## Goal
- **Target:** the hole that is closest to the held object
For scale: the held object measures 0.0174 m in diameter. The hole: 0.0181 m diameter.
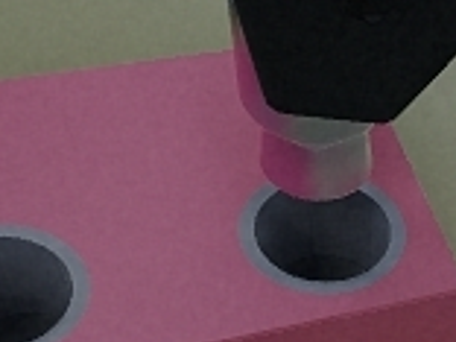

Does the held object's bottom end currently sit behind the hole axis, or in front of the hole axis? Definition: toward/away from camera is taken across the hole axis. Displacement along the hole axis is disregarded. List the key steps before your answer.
Lower end at (316, 160), hole at (323, 229)
Gap along the axis ≈ 8.3 mm
Pushed straight in, it lands at (318, 207)
Its miss has a component of 22.2 px away from the viewer
Scale that way ≈ 5.54 px/mm
Offset = 22.2 / 5.54 = 4.0 mm
=> Behind
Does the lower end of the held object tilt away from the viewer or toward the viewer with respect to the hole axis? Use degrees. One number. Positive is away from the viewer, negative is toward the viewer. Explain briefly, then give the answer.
Lower end at (316, 160)
10 mm back along its center line: (313, 96)
If it were straight, that would be at (313, 96)
The difference has a component of 0.1 px away from the viewer
At about 5.78 px/mm, that's 0.1 / 5.78 = 0.0 mm
Its rear end leans asin(0.0 / 10) = 0° that way
=> 0
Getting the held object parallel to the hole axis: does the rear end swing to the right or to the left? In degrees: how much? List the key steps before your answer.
Lower end at (316, 160)
10 mm back along its center line: (313, 96)
If it were straight, that would be at (313, 96)
The difference has a component of 0.1 px to the right
At about 8.46 px/mm, that's 0.1 / 8.46 = 0.0 mm
Its rear end leans asin(0.0 / 10) = 0° that way
=> 0°
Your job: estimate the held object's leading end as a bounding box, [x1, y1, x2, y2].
[259, 121, 371, 201]
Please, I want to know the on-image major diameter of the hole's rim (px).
137
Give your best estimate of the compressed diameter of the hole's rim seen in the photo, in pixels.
101
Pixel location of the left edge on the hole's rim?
(253, 228)
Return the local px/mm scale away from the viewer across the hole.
5.6
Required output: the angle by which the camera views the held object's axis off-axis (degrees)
47
